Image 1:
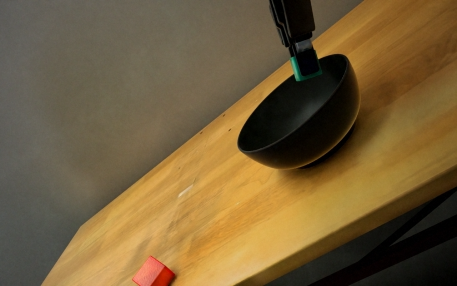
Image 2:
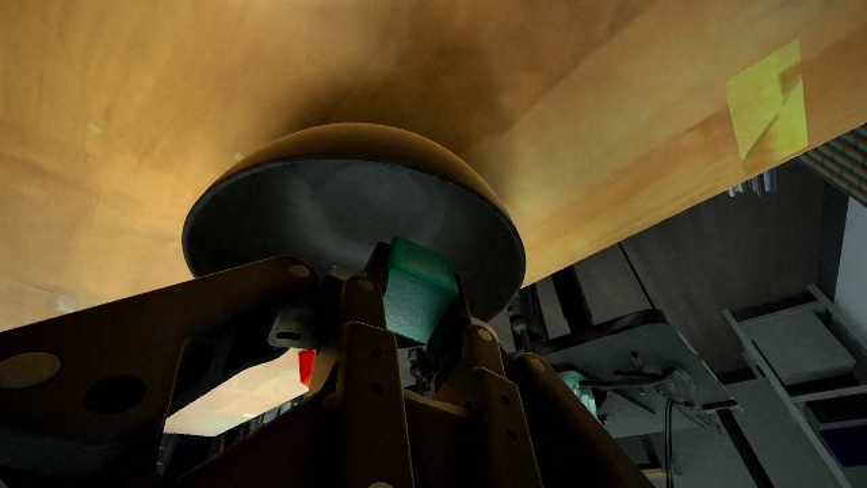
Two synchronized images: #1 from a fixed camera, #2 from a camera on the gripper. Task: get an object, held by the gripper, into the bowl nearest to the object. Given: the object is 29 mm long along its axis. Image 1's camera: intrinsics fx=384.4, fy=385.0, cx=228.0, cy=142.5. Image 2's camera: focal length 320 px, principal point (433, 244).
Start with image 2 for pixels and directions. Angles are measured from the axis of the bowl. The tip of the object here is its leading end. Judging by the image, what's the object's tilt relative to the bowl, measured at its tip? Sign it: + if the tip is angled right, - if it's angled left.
2°

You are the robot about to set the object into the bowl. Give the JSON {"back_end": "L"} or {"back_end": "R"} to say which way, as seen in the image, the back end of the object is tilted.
{"back_end": "L"}

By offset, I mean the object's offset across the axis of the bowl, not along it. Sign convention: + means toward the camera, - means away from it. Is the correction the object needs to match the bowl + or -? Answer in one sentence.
The correction is -.

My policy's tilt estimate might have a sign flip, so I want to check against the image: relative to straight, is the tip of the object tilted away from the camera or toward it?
The tip is tilted away from the camera.

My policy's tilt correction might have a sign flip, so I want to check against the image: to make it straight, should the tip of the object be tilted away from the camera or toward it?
The tip should be tilted toward the camera.

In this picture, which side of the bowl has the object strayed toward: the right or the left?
It has strayed toward the right.

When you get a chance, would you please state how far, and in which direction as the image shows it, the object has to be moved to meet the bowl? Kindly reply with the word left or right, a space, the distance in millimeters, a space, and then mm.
left 21.0 mm

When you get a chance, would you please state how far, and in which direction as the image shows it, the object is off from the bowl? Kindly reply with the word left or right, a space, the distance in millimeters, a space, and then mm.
right 21.0 mm
